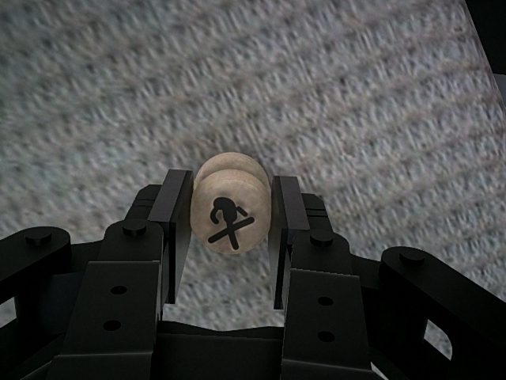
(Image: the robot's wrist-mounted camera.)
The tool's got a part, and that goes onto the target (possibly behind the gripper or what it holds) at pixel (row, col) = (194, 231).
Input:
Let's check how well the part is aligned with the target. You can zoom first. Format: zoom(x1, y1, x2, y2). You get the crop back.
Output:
zoom(170, 130, 330, 290)
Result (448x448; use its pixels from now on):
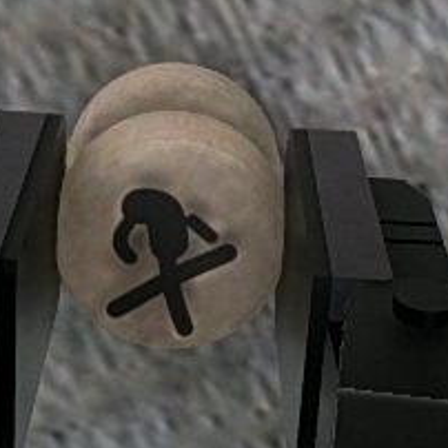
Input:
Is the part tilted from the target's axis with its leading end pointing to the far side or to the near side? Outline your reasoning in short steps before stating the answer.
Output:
Leading end at (173, 209)
10 mm back along its center line: (169, 248)
If it were straight, that would be at (170, 237)
The difference has a component of 11.9 px to the far side
At about 9.27 px/mm, that's 11.9 / 9.27 = 1.3 mm
Its rear end leans asin(1.3 / 10) = 7° that way, so its leading end points to the near side
Answer: near side
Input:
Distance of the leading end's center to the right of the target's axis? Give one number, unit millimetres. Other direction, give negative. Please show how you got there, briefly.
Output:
Leading end at (173, 209), target at (171, 180)
Gap along the axis ≈ 10.3 mm
Pushed straight on, it lands at (175, 183)
Its miss has a component of 3.3 px right
Scale that way ≈ 8.66 px/mm
Offset = 3.3 / 8.66 = 0.4 mm
Answer: 0.4
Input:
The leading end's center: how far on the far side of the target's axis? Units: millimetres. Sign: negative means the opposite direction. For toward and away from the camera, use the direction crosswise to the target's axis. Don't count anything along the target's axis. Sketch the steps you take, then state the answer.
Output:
Leading end at (173, 209), target at (171, 180)
Gap along the axis ≈ 10.3 mm
Pushed straight on, it lands at (175, 183)
Its miss has a component of 2.8 px to the far side
Scale that way ≈ 8.33 px/mm
Offset = 2.8 / 8.33 = 0.3 mm
Answer: 0.3
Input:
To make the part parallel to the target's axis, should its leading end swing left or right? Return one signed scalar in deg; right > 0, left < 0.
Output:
0
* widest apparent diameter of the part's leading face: 219 px
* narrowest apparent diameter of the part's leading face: 199 px
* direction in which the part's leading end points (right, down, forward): [-0.01, -0.38, 0.92]
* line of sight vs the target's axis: 16 deg
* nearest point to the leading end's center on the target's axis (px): (169, 206)
